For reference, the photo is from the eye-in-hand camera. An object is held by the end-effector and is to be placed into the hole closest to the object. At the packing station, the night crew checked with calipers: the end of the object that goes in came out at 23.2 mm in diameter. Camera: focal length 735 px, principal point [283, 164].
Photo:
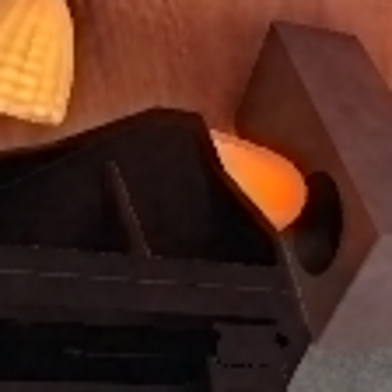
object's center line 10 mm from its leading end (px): [269, 192]
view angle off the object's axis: 61 deg
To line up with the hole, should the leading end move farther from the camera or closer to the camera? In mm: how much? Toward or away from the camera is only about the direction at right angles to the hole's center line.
4 mm closer
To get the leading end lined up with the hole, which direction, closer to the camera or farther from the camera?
closer
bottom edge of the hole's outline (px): [311, 275]
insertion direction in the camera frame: [0.90, 0.09, 0.42]
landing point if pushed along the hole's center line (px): [311, 194]
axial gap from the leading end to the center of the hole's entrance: 3 mm
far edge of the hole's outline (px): [292, 220]
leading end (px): [302, 193]
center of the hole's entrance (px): [315, 222]
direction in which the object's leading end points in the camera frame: [0.89, 0.04, 0.46]
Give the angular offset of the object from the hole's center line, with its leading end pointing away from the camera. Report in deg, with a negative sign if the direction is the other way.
+2
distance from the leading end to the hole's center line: 8 mm
